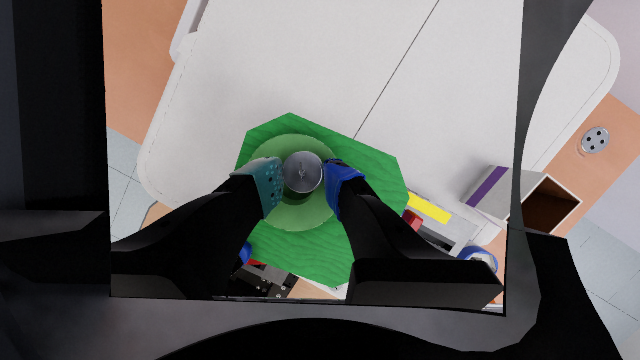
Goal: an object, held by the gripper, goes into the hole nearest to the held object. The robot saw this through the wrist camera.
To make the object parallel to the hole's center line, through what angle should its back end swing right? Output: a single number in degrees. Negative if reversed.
0.5
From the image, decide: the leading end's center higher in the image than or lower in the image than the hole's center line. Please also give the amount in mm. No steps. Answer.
10.7 mm higher
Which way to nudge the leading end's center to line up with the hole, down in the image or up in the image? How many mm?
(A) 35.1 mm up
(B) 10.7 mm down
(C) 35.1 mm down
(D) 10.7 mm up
B
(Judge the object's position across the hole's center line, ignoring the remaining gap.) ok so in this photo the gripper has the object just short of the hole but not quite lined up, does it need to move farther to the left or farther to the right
farther to the left
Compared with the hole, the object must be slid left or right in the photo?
Left
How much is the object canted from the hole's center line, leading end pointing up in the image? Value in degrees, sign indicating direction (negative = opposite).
-1.5
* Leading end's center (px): (304, 169)
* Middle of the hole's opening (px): (293, 185)
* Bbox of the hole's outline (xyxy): [272, 163, 315, 205]
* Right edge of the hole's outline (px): (315, 185)
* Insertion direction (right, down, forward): [0.02, -0.20, 0.98]
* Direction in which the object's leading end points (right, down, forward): [0.03, -0.17, 0.98]
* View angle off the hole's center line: 15.3°
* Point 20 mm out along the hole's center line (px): (288, 192)
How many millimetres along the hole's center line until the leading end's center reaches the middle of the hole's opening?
Hard to tell at this size: roughly 0 to 8 mm. A closer look would help.
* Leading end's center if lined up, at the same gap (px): (293, 185)
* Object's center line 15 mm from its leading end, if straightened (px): (302, 173)
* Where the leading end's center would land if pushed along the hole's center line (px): (305, 169)
